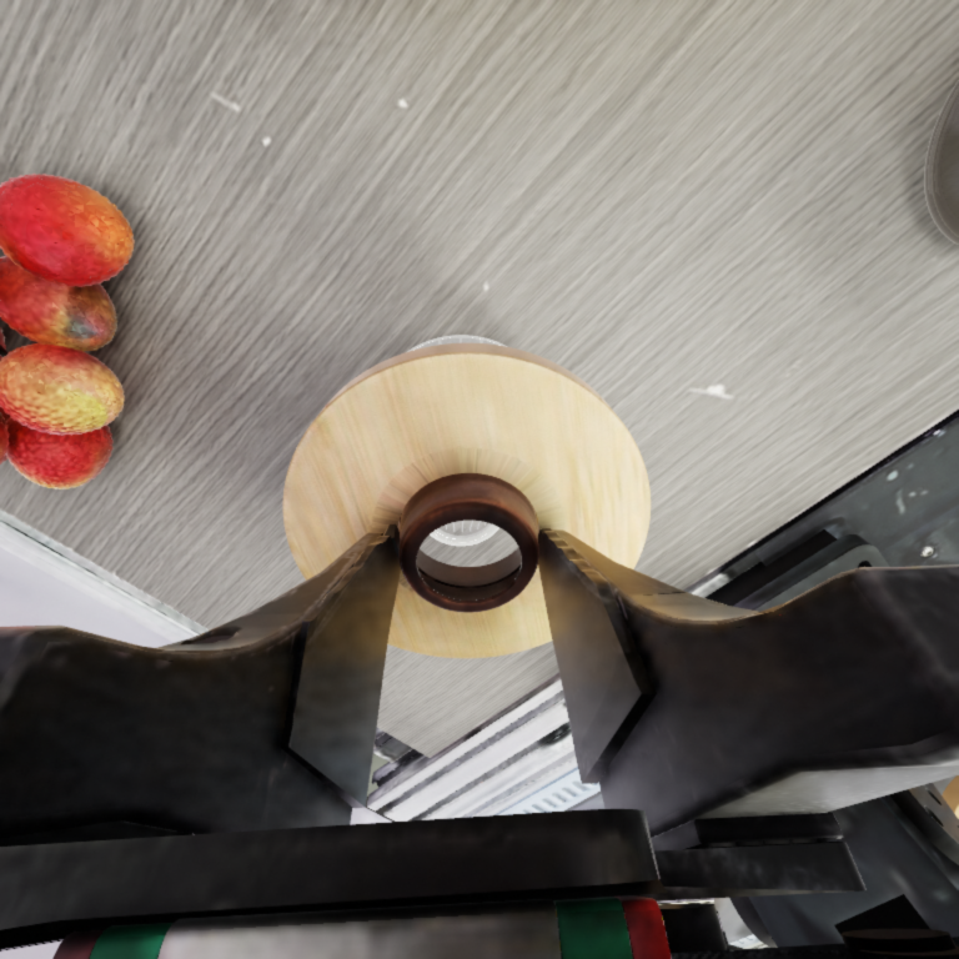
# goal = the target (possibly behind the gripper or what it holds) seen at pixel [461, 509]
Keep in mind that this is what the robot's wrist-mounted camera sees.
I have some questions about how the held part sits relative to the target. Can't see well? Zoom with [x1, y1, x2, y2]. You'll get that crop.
[210, 160, 760, 710]
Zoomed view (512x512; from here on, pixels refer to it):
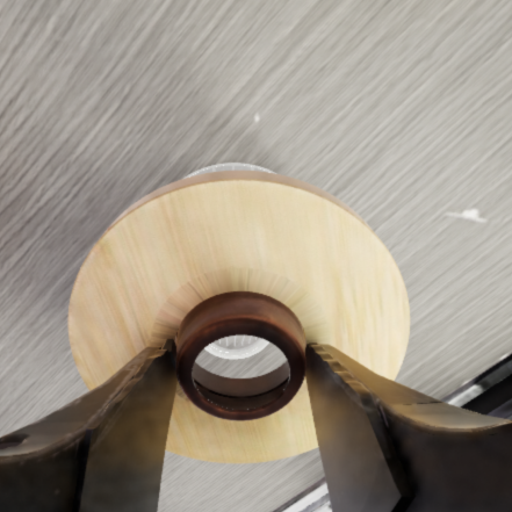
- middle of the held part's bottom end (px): (240, 330)
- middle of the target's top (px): (233, 325)
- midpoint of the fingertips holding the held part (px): (240, 337)
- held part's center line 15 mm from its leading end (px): (241, 353)
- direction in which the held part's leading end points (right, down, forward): [-0.03, -0.48, 0.88]
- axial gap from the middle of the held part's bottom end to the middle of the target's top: 3.9 mm
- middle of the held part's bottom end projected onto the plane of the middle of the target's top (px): (240, 324)
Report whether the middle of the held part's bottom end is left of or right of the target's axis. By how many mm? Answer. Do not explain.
2.7 mm right
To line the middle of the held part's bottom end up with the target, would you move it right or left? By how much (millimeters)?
2.7 mm left
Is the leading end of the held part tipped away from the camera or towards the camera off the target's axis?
towards
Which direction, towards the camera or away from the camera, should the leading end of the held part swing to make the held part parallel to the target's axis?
away
